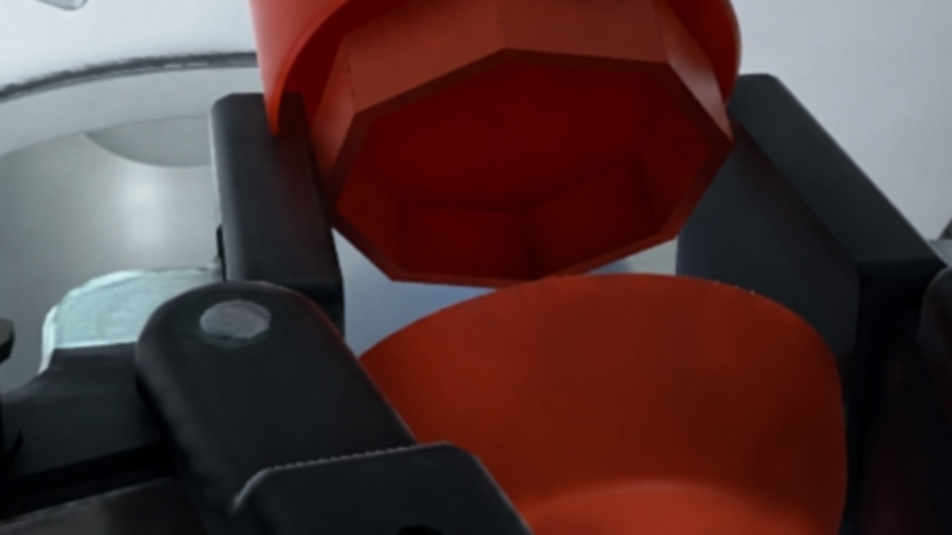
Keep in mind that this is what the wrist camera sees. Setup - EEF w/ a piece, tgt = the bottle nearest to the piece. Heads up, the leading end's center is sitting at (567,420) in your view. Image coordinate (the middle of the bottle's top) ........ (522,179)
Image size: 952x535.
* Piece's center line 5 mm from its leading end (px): (580,486)
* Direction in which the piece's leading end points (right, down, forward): [-0.01, -0.75, 0.66]
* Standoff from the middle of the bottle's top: 17 mm
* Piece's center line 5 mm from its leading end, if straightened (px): (581,486)
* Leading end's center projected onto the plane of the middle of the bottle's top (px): (528,220)
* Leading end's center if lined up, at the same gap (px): (563,381)

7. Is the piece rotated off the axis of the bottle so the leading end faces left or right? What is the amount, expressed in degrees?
0°

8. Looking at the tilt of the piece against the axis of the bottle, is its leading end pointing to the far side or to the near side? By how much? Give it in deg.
Far side, 1°

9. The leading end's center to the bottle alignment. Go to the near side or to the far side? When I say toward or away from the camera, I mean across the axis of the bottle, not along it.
Near side

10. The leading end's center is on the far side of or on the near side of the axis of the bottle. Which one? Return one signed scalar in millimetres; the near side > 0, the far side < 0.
-5
